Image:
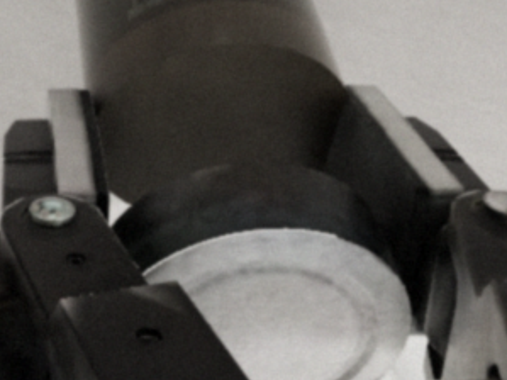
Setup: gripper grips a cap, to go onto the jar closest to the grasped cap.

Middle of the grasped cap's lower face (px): (235, 269)
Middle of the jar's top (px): (219, 139)
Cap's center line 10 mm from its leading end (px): (250, 326)
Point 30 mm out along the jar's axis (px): (257, 308)
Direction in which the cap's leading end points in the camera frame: [-0.04, -0.60, 0.80]
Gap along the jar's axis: 22 mm
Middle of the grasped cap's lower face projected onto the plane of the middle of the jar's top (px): (210, 149)
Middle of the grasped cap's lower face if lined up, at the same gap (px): (246, 259)

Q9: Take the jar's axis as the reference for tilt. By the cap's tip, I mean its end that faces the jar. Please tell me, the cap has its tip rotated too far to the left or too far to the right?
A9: Too far to the left.

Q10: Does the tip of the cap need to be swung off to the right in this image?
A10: Yes.

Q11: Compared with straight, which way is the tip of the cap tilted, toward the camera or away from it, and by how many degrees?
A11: Away from the camera, 7°

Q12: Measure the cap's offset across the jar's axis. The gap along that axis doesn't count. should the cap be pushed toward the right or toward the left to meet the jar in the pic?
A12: toward the right

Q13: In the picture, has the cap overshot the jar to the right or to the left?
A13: It has overshot to the left.

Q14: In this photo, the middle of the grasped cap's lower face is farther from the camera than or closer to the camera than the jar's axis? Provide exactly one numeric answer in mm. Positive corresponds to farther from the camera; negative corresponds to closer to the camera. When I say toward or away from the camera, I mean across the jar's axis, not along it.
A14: 2

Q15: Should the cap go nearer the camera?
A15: Yes
